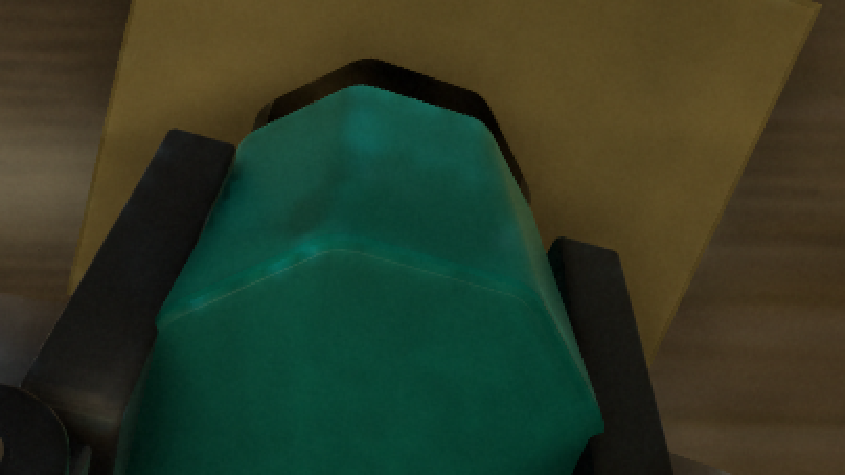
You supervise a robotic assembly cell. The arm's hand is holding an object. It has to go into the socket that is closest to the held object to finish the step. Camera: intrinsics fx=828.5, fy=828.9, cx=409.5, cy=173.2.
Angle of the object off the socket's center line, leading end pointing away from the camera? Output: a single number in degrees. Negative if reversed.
-5
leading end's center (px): (373, 232)
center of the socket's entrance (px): (379, 204)
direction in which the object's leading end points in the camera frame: [-0.01, -0.40, 0.92]
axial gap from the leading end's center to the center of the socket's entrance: 9.0 mm
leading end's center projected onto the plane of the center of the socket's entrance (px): (379, 208)
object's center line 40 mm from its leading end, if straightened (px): (330, 412)
